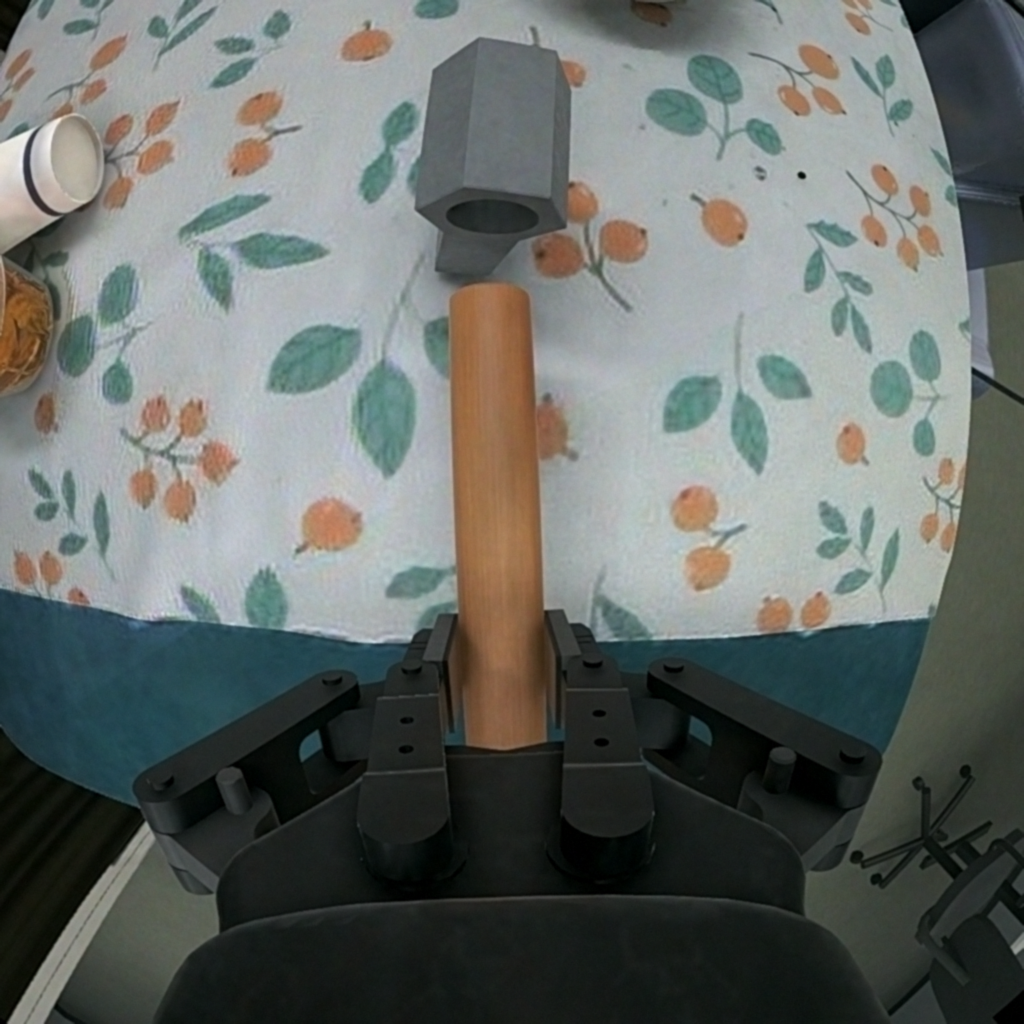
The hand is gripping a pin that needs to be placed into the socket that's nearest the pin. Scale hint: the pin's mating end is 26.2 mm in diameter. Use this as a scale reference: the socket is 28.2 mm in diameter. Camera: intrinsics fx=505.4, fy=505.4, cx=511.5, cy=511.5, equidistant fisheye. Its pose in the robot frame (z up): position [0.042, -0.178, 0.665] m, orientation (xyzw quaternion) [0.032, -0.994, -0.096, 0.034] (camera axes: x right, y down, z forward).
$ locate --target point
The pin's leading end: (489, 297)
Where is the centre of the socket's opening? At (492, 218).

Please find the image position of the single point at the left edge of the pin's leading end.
(447, 298)
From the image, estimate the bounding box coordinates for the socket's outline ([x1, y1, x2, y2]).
[445, 199, 539, 234]
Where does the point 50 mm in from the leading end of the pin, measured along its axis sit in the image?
(494, 456)
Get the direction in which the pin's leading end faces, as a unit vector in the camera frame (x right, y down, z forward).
[-0.04, -1.00, -0.05]
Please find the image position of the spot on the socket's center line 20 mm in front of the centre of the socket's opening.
(488, 280)
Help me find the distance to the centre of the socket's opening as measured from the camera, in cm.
15.7 cm
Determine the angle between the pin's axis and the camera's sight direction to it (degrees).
69 deg
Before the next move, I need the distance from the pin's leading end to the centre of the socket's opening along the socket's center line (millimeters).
22 mm
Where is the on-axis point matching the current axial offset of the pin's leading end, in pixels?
(487, 288)
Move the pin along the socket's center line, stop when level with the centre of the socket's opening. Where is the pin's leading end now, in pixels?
(494, 231)
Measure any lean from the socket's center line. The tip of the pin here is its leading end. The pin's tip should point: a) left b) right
b
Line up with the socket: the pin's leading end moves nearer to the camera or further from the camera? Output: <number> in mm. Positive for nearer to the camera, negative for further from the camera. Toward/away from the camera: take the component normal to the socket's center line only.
12
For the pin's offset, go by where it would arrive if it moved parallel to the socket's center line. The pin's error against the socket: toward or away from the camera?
Away
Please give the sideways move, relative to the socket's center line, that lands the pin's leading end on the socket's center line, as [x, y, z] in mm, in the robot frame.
[0.8, 0.0, 11.7]
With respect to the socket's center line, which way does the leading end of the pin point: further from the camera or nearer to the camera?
Further
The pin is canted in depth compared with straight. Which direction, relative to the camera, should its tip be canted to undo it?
Toward the camera
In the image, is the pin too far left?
No
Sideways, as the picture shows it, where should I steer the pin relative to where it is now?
Further left
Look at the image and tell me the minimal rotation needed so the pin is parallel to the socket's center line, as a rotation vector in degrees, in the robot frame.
[-8, 0, -5]
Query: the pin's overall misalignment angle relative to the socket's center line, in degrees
9 deg
